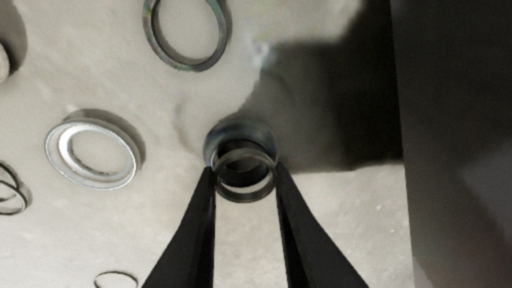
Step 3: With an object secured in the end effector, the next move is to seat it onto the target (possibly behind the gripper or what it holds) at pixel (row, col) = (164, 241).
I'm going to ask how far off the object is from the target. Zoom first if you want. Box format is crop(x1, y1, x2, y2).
crop(170, 90, 320, 240)
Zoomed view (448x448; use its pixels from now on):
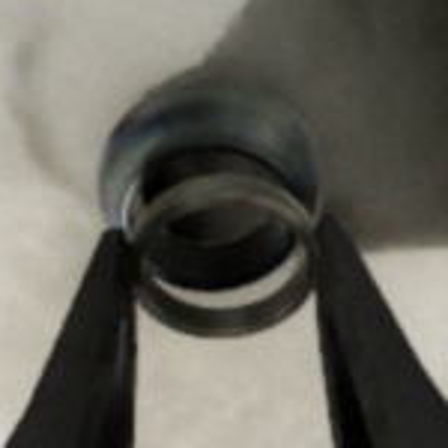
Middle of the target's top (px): (212, 222)
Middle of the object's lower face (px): (224, 251)
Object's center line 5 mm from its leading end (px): (225, 269)
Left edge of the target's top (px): (115, 227)
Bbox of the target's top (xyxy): [115, 135, 305, 295]
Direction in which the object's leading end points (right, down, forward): [-0.09, -0.52, 0.85]
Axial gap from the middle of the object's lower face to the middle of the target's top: 5 mm
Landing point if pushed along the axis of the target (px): (223, 236)
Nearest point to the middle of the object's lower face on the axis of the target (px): (212, 236)
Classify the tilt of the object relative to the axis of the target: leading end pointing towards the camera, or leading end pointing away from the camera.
Towards
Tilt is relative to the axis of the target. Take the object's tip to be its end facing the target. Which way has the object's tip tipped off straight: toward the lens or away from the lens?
Toward the lens, by 4°.
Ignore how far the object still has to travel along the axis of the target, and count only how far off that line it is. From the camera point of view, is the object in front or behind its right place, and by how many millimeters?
Behind, 4 mm
